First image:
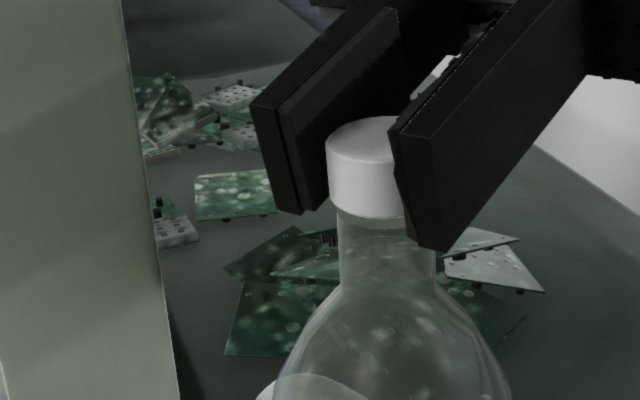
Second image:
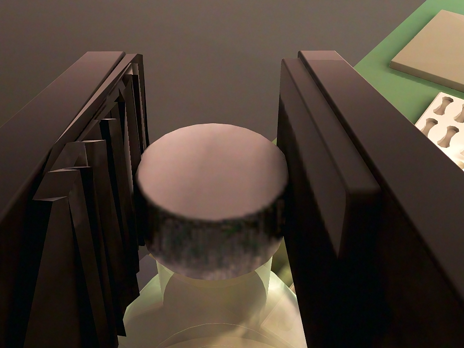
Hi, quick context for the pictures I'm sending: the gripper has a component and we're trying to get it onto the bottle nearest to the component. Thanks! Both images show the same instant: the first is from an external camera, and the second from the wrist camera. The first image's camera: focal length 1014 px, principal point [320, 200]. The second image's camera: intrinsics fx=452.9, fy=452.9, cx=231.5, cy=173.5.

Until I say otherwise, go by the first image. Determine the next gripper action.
It's lined up and straight, so push it straight on.
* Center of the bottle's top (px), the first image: [385, 207]
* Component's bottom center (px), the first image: [386, 194]
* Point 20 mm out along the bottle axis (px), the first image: [383, 122]
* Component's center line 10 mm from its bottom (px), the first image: [383, 153]
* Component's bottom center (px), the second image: [213, 225]
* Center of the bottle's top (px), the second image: [214, 235]
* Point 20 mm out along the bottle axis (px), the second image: [212, 152]
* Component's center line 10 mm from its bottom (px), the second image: [213, 183]
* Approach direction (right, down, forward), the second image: [-0.02, 0.73, 0.68]
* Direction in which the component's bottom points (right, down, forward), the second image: [-0.02, 0.76, 0.65]
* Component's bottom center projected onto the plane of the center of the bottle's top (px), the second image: [213, 236]
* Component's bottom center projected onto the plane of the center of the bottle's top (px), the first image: [386, 207]
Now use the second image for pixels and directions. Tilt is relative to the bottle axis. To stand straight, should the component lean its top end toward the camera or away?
toward
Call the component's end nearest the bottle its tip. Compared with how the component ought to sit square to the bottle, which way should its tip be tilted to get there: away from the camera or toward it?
Away from the camera
